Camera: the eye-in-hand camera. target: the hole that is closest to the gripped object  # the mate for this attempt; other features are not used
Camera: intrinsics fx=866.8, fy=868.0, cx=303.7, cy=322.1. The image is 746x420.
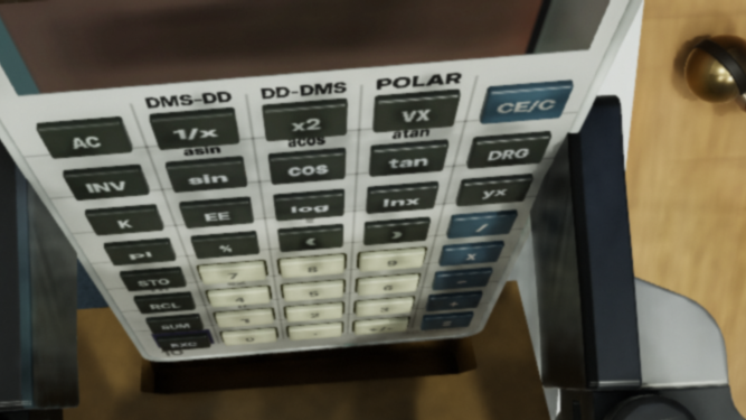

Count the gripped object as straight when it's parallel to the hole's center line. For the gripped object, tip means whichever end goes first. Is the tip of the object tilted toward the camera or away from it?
away

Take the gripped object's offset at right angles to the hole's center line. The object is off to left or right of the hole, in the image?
Right
